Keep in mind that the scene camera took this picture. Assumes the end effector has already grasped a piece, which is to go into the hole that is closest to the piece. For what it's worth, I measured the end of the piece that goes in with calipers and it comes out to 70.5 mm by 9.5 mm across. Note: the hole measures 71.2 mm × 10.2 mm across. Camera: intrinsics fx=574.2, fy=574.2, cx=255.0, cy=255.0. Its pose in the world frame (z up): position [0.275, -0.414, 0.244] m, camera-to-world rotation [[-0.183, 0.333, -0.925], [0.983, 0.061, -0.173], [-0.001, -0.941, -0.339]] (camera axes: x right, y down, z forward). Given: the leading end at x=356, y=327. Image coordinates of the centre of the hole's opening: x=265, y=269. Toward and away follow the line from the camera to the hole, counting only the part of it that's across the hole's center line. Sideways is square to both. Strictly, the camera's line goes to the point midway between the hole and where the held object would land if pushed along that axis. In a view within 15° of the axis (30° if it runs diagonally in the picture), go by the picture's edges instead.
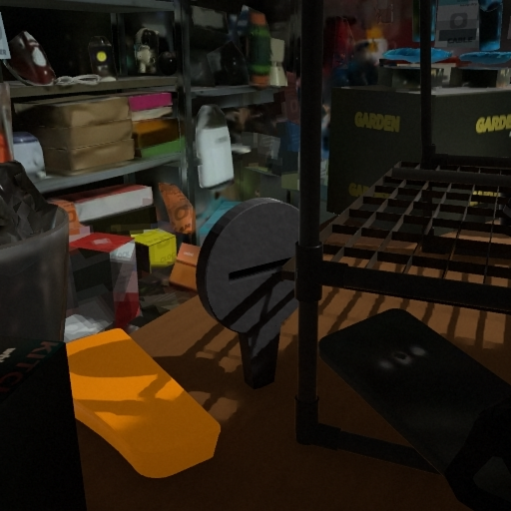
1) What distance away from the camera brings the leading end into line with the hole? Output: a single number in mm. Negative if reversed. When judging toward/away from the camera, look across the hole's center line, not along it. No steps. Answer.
+13.2
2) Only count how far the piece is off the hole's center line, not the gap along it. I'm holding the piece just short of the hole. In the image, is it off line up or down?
down
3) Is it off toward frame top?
No
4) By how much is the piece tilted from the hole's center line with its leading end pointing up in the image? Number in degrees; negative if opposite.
+10
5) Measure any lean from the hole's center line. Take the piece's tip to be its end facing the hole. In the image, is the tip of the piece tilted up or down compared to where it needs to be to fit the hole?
up
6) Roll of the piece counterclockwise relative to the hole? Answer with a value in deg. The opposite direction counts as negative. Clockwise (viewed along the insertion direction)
+8
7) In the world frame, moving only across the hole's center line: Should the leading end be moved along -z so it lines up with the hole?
yes
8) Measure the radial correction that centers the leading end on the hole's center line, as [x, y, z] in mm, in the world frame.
[-10.6, 10.4, -1.5]
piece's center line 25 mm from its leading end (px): x=382, y=348
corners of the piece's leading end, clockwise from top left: x=318, y=337, x=393, y=306, x=392, y=317, x=317, y=349
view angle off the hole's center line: 41 degrees
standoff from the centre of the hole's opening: 120.4 mm
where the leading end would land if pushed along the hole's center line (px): x=250, y=271
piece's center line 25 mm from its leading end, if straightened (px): x=385, y=342
